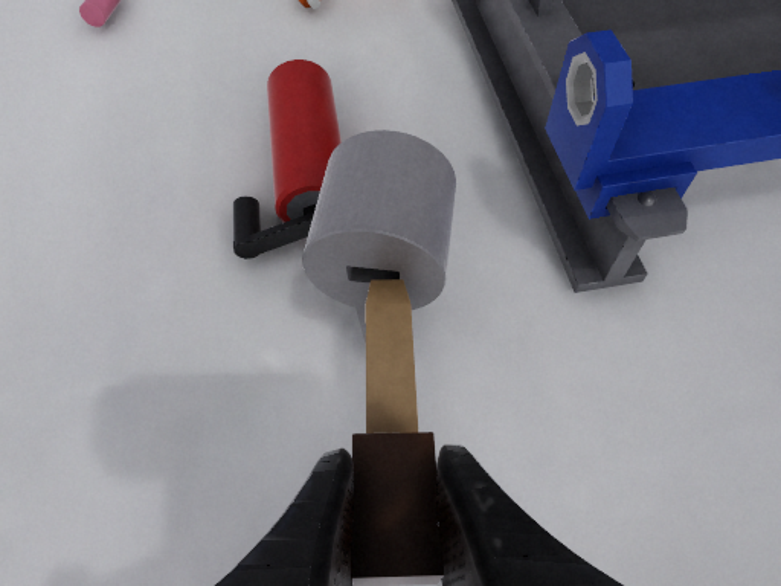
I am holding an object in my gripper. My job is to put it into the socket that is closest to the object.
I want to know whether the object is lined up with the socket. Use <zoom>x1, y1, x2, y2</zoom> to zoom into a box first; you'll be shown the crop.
<zoom>260, 200, 490, 430</zoom>
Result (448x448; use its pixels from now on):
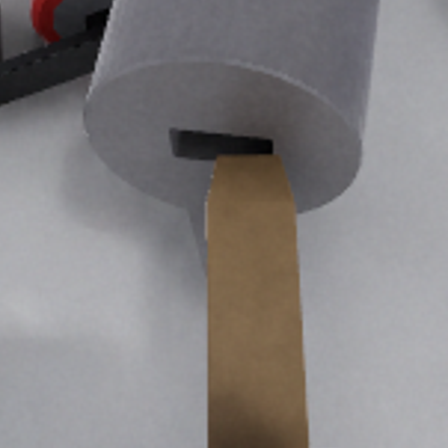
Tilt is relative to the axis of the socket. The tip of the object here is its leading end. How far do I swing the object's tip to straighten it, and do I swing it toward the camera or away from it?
4°, toward the camera
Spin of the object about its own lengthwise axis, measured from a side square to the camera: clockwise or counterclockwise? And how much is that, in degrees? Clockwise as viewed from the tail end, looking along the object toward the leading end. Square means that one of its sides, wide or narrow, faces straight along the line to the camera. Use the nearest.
2 deg clockwise
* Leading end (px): (248, 157)
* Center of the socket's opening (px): (221, 148)
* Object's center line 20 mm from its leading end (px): (252, 281)
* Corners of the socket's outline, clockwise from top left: (168, 128), (272, 139), (273, 168), (172, 157)
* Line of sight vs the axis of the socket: 57 deg
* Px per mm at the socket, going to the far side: 3.8
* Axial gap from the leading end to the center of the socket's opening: 1.3 mm
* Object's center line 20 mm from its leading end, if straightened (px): (226, 284)
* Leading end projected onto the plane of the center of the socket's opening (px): (249, 150)
